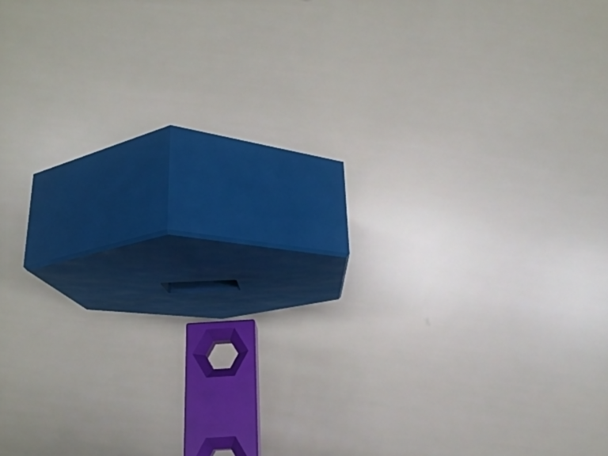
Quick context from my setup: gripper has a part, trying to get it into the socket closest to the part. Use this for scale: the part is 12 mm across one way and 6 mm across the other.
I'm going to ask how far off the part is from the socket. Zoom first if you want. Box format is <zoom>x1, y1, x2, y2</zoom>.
<zoom>70, 166, 360, 456</zoom>
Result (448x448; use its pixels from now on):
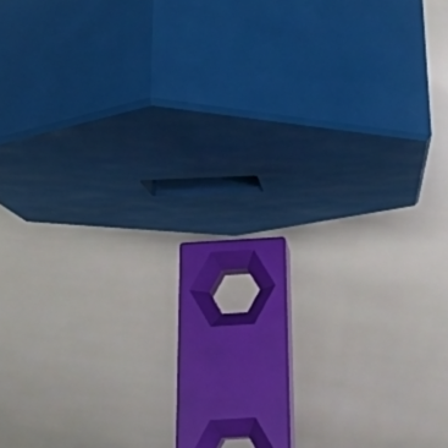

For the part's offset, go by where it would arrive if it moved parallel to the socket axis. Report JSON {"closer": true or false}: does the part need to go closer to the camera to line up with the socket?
{"closer": false}

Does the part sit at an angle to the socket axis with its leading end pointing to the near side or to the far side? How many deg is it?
4.5° to the far side

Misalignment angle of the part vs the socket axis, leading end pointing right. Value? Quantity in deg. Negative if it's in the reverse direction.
-0.2

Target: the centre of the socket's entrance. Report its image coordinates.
[203, 186]

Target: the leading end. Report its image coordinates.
[236, 246]

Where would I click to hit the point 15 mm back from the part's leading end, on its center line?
[236, 379]

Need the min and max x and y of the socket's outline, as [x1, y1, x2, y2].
[138, 175, 263, 196]

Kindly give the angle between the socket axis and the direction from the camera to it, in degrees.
75.7

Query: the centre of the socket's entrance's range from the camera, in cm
12.6 cm

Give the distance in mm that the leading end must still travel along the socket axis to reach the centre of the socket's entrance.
8.8 mm

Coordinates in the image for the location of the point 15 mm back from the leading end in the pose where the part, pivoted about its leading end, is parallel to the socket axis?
[235, 381]

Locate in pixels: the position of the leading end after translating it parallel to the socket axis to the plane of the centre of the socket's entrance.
[236, 172]
